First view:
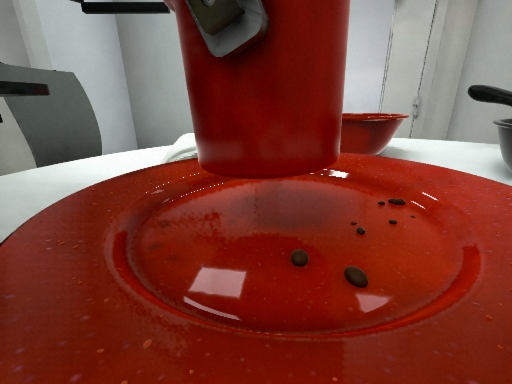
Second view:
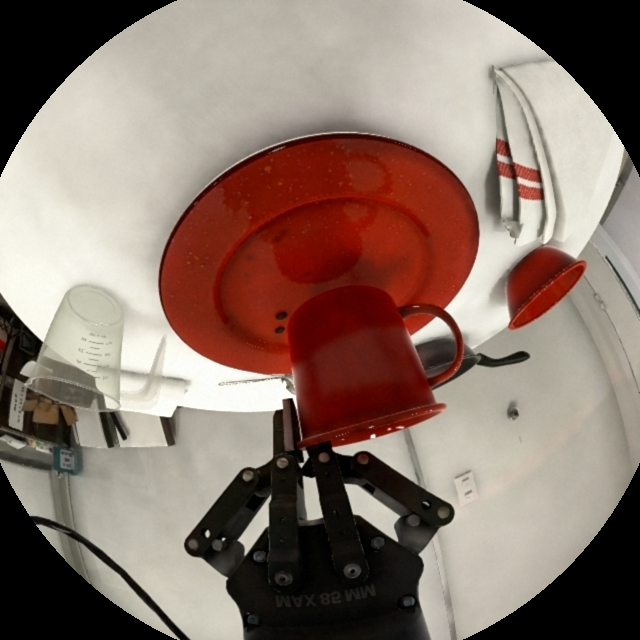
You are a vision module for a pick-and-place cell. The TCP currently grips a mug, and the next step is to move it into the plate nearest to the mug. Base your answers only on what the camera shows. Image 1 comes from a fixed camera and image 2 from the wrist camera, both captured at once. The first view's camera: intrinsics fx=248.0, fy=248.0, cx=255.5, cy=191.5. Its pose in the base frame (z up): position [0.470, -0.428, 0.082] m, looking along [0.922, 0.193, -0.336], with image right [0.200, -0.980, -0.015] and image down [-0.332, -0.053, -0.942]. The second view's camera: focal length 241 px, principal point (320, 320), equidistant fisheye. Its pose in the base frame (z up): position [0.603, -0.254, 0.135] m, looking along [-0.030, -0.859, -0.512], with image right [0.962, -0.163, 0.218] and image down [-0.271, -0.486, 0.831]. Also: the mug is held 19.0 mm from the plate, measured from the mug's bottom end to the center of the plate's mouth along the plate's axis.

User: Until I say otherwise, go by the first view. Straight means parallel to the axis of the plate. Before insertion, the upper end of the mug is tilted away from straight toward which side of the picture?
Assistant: Left
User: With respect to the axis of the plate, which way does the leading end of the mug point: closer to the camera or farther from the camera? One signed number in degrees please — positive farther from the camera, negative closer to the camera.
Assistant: +1
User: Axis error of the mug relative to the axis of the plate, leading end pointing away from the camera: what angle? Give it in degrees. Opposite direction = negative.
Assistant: +1
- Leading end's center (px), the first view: (268, 159)
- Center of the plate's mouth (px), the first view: (269, 189)
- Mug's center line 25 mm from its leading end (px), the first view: (266, 115)
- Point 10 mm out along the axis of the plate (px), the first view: (269, 174)
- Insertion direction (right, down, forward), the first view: [0.02, 0.94, 0.34]
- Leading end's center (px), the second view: (342, 321)
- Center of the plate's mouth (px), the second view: (336, 301)
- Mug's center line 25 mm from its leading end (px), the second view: (350, 351)
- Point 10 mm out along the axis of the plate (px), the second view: (339, 311)
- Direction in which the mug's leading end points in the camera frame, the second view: [-0.19, -0.82, 0.55]
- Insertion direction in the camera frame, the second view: [-0.22, -0.83, 0.51]
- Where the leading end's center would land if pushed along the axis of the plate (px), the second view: (335, 300)
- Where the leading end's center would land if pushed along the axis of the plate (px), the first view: (267, 190)
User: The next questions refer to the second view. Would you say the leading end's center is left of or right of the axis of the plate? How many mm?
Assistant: 0 mm
